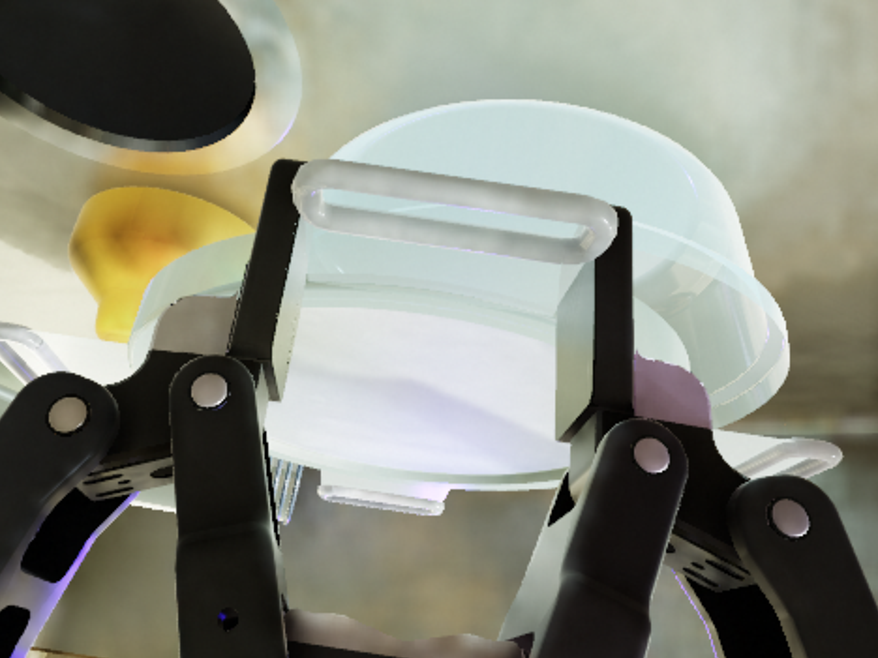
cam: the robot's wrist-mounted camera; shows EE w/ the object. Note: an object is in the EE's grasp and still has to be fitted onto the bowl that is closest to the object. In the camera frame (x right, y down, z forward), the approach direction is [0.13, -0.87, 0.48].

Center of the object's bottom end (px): (406, 372)
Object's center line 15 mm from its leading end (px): (400, 422)
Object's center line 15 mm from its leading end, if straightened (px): (400, 422)
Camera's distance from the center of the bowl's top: 21.4 cm
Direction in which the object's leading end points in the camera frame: [0.13, -0.87, 0.48]
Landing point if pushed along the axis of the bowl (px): (410, 346)
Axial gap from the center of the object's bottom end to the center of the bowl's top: 8.0 mm
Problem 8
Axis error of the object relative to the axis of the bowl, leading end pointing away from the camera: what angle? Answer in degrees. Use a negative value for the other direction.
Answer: 0
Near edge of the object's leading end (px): (400, 227)
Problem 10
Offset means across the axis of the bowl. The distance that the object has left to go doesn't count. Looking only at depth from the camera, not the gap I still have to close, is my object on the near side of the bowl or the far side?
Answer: It's on the far side.
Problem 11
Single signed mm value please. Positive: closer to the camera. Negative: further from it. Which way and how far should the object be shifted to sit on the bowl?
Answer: 5.1
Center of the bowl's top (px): (501, 349)
